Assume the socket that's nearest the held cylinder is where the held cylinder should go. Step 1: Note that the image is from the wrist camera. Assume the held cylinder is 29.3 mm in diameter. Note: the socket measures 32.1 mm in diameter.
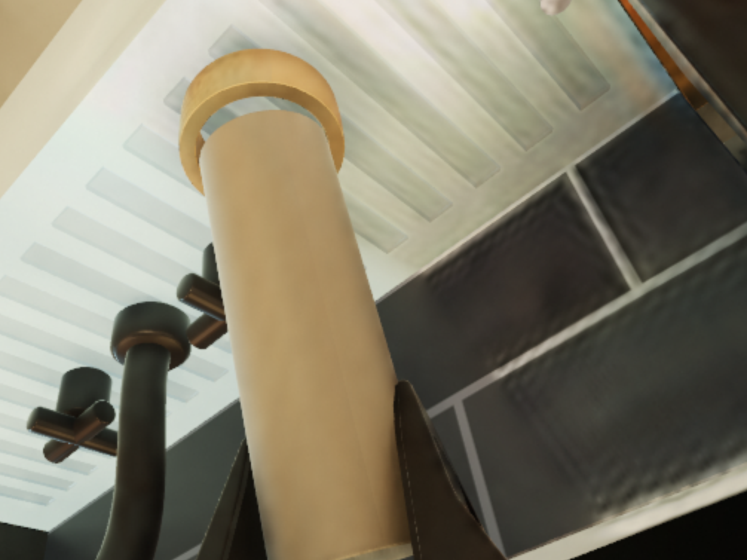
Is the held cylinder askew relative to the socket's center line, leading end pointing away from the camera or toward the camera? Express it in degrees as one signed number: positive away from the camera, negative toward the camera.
-14
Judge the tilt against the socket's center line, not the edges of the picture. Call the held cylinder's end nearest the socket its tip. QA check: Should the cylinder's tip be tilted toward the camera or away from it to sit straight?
The tip should be tilted 14° away from the camera.
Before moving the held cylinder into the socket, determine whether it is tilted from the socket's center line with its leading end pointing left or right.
left
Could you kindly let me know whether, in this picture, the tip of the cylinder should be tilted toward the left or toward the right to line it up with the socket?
The tip should be tilted toward the right.
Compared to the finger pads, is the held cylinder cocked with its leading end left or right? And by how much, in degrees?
0 degrees
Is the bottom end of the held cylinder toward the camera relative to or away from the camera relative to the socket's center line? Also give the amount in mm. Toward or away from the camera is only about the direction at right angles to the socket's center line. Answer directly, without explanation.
toward, 8 mm
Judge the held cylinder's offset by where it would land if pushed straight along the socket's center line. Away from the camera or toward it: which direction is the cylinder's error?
Toward the camera.
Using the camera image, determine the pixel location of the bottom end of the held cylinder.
(264, 154)
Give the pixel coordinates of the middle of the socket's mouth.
(263, 154)
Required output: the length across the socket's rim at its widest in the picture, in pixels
132 px
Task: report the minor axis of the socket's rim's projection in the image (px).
107 px
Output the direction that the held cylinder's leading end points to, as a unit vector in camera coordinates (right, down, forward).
[-0.23, -0.85, 0.47]
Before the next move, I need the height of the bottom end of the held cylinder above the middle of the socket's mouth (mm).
10 mm
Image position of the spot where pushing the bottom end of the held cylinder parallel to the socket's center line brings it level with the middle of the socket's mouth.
(262, 128)
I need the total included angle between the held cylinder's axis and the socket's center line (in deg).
15 degrees
